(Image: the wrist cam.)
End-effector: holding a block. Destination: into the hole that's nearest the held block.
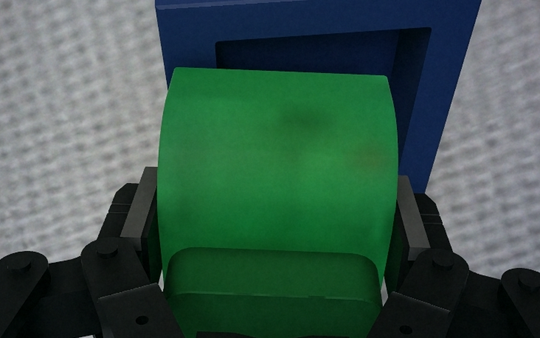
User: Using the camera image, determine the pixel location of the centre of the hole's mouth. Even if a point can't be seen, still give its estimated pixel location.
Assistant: (318, 113)

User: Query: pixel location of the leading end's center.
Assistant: (276, 157)

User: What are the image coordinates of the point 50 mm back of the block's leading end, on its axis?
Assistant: (273, 272)

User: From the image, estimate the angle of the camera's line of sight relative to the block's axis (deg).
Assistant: 36.3 deg

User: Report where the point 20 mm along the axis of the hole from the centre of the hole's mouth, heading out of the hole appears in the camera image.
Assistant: (328, 158)

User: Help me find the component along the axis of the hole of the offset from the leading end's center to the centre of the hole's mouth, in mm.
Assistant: 13.6 mm

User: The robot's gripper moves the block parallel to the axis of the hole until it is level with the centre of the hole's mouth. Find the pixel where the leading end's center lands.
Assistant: (271, 127)

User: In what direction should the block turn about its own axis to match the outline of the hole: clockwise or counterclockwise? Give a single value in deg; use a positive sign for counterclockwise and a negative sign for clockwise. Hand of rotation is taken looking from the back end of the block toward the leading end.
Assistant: 2.2

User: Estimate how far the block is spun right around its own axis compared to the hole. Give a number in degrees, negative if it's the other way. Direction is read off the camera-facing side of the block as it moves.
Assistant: 2.2

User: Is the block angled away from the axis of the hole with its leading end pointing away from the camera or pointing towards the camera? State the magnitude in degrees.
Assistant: Away, 13.2 deg

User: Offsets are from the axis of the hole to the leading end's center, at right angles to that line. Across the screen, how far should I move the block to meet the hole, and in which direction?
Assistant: 15.9 mm to the right

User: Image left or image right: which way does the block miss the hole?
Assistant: Image left

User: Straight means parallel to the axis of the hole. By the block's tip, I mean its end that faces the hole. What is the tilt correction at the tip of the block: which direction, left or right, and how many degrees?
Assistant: Left, 5.6°

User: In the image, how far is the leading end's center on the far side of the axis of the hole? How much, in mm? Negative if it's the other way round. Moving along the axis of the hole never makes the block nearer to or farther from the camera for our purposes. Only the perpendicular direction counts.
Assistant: 2.2

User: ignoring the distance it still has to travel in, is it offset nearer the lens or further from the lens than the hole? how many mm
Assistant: further from the lens, 2.2 mm

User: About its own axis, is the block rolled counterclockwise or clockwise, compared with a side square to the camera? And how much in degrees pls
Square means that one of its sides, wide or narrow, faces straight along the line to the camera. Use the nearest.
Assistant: Clockwise, 1.1 deg
